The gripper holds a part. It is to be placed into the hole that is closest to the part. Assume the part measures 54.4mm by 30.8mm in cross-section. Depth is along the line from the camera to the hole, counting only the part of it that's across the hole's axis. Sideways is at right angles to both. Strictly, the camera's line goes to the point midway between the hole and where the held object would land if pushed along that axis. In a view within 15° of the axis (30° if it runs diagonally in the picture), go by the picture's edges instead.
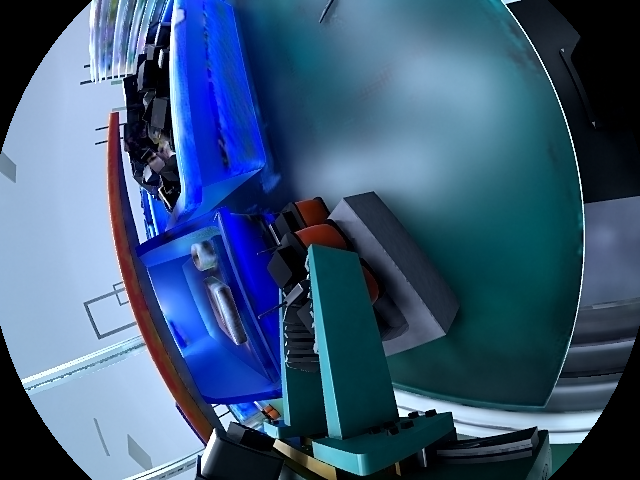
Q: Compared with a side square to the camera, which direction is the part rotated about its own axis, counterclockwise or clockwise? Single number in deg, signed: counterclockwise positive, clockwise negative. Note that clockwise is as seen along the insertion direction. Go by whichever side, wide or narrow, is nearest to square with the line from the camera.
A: 9
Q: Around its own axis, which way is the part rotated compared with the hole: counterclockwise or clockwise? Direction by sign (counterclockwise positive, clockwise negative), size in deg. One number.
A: 0
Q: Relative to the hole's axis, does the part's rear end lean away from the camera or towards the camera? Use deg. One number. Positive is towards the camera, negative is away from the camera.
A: 0
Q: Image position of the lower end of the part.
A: (344, 265)
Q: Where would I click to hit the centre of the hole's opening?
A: (368, 302)
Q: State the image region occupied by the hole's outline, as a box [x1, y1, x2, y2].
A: [333, 257, 408, 340]
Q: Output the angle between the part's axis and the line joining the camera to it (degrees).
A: 45°
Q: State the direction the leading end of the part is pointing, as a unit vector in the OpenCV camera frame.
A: [0.69, -0.28, 0.67]
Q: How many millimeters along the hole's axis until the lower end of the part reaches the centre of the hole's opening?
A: 4.9 mm
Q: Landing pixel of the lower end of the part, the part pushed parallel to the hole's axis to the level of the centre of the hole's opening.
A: (349, 262)
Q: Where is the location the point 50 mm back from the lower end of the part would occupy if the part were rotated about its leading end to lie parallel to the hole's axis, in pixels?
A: (273, 304)
